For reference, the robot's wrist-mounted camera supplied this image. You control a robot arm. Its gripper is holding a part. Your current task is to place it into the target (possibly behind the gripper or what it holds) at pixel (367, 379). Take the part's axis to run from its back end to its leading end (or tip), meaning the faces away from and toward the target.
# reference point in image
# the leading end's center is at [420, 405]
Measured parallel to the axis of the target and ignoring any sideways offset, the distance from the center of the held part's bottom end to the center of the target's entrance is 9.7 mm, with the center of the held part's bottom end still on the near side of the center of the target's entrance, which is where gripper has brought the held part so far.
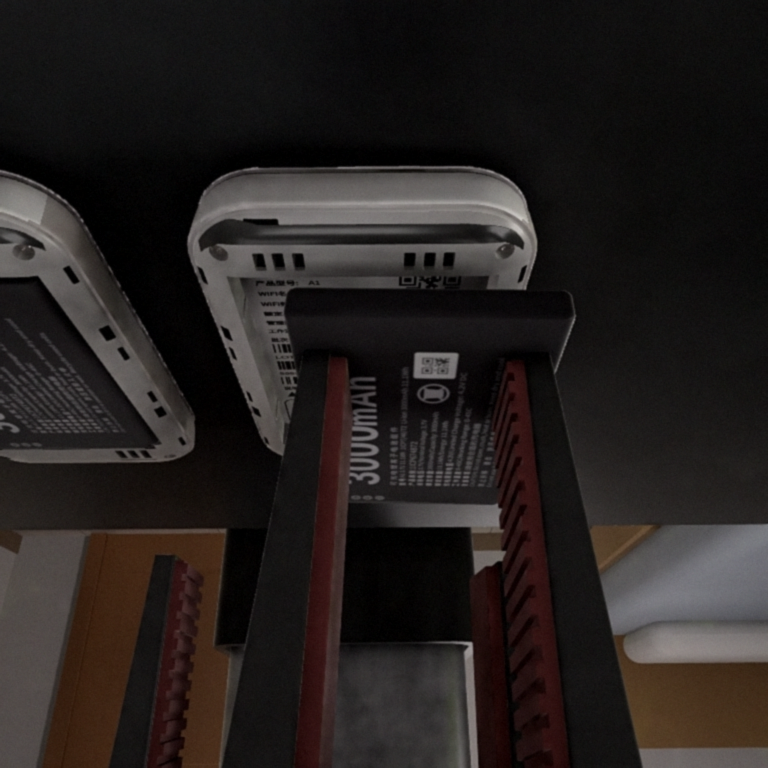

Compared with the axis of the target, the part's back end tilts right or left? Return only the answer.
Left
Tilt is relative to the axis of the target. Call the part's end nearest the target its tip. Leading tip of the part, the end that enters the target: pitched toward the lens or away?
Away
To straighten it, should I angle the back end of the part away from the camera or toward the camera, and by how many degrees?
Away from the camera, 5 degrees
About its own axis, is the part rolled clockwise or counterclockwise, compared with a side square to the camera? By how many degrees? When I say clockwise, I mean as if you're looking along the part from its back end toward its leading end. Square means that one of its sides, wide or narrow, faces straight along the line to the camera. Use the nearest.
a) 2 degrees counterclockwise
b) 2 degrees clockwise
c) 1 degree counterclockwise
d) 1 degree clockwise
b
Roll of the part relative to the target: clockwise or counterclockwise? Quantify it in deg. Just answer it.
1 degree counterclockwise
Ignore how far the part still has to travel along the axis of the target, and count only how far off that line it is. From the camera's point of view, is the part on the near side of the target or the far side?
The near side.
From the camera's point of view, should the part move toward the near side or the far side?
Toward the far side.
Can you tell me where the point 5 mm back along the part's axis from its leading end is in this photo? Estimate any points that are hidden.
[420, 425]
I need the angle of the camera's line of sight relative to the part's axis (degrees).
58
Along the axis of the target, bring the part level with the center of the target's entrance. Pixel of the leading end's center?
[418, 366]
